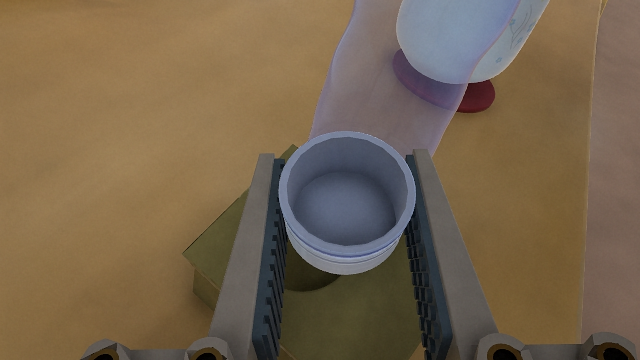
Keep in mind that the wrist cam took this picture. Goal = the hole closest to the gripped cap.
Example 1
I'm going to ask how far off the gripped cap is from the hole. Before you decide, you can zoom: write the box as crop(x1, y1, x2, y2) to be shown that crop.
crop(140, 60, 440, 360)
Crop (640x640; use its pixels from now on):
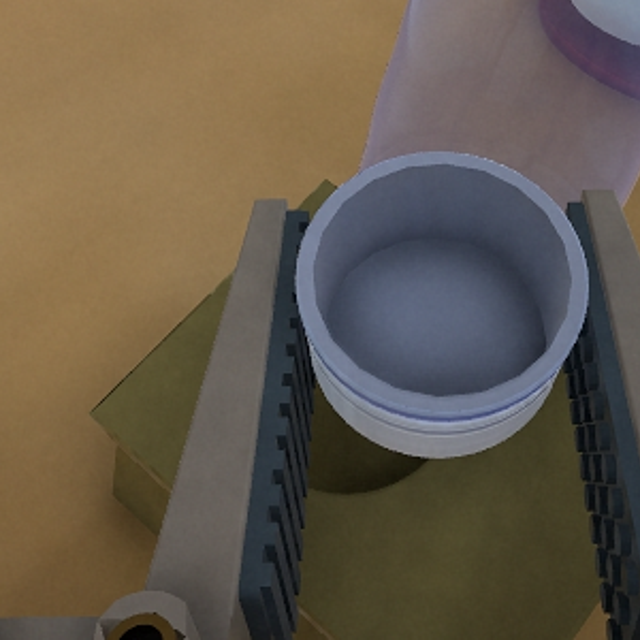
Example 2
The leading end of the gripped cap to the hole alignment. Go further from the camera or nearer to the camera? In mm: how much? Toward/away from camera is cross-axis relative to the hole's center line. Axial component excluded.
further, 4 mm
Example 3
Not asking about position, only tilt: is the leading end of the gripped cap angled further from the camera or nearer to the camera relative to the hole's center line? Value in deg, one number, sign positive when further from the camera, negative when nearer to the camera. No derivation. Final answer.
0
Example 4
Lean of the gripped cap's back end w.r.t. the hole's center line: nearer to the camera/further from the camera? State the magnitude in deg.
0°
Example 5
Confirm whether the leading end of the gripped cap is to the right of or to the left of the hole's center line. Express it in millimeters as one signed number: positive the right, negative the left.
13
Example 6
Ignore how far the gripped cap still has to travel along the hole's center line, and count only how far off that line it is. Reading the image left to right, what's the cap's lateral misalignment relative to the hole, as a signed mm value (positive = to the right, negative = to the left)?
+13 mm
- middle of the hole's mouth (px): (347, 381)
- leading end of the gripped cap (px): (434, 340)
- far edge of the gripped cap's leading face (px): (434, 234)
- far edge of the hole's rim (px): (351, 279)
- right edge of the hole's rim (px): (459, 384)
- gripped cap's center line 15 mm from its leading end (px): (439, 294)
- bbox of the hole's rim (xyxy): [234, 280, 459, 493]
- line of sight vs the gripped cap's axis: 22°
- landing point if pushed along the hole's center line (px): (424, 408)
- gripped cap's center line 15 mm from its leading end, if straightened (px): (440, 295)
